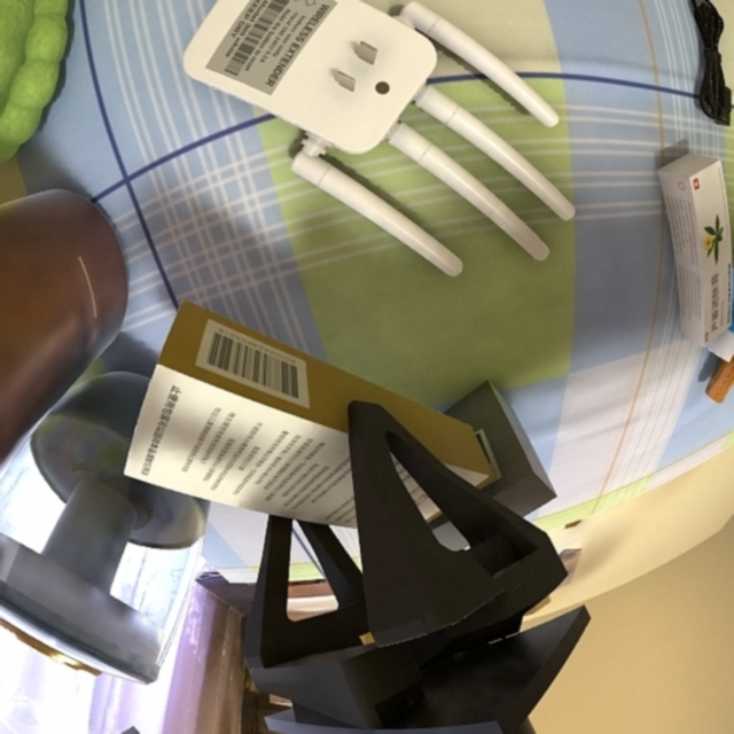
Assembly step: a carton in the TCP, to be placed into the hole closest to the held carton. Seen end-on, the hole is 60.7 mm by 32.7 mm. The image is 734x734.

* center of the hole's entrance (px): (441, 482)
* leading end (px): (439, 483)
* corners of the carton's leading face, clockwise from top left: (395, 485), (471, 425), (495, 477), (408, 535)
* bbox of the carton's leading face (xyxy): [395, 425, 495, 535]
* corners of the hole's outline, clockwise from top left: (396, 485), (479, 432), (496, 477), (402, 531)
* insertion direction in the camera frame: [0.70, 0.59, 0.42]
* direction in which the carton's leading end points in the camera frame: [0.78, 0.36, 0.51]
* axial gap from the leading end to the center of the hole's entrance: 7.8 mm
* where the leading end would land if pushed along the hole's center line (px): (448, 488)
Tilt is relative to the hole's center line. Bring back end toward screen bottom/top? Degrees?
Toward screen top, 14°
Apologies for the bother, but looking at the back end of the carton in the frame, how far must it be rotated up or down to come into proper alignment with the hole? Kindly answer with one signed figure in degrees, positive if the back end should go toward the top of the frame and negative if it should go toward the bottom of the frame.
+14°
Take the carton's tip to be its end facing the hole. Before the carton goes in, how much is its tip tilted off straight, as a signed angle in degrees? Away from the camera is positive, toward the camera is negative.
+5°
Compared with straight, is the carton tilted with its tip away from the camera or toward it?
It's tilted with its tip away from the camera.
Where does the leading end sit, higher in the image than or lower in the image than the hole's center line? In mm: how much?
lower, 0.6 mm
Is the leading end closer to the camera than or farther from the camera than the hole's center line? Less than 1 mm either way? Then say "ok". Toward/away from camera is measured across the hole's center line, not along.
closer
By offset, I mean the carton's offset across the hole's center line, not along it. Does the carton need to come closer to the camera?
No.
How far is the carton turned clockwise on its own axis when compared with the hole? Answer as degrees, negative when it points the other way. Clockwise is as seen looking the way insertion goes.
1
